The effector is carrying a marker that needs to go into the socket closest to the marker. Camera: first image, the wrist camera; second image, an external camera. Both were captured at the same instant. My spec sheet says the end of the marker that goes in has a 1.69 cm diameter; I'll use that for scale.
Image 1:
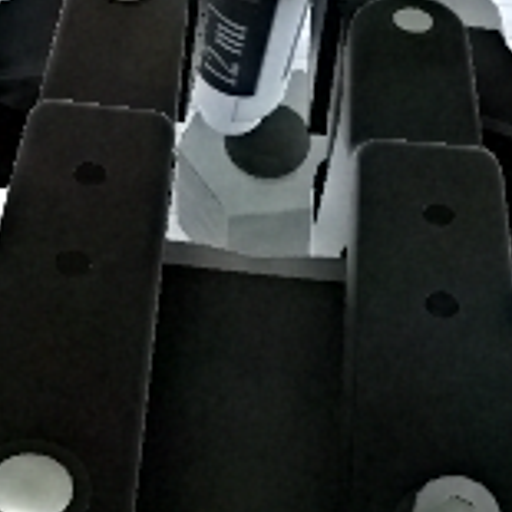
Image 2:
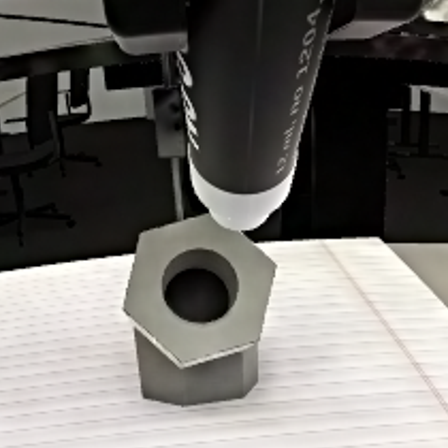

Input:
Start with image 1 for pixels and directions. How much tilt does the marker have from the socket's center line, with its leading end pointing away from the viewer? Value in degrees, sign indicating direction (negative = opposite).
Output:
+6
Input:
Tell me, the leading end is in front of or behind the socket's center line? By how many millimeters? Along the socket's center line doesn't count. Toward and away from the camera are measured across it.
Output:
in front, 10.5 mm
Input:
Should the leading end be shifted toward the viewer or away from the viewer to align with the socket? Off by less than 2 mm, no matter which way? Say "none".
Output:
away
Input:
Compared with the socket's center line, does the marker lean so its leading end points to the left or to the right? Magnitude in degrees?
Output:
left, 3°
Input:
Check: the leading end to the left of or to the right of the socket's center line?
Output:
left
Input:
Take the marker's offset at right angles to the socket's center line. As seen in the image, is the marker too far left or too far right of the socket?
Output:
Too far left
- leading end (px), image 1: (232,103)
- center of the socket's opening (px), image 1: (267,139)
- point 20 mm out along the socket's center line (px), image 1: (273,93)
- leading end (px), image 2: (239,201)
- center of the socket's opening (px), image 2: (200,285)
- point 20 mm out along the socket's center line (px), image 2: (203,271)
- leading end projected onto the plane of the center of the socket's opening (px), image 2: (226,239)
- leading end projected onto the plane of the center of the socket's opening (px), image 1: (226,181)
